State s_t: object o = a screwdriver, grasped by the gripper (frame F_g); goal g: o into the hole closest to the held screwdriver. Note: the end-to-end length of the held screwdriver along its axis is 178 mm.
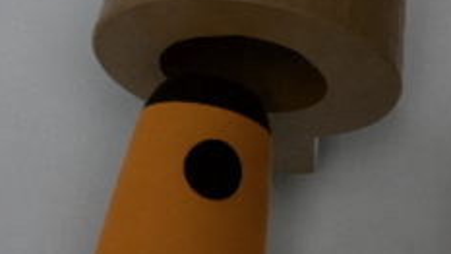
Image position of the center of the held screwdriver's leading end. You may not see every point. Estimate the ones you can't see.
(211, 94)

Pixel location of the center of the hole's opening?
(242, 77)

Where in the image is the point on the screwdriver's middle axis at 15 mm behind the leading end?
(194, 182)

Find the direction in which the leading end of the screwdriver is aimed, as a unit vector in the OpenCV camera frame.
[0.19, -0.81, 0.55]

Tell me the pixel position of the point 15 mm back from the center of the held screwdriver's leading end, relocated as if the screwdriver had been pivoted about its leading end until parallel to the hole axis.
(194, 182)

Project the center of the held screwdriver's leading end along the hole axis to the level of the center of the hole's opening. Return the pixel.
(213, 86)

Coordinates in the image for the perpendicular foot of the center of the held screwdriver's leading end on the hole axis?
(240, 85)

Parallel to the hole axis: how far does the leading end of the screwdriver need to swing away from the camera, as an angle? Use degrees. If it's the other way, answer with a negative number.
0

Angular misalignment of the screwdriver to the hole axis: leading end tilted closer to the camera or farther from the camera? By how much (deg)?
0 degrees

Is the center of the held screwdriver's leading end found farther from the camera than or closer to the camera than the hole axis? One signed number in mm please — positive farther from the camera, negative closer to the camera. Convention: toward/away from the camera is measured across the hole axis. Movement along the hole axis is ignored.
6
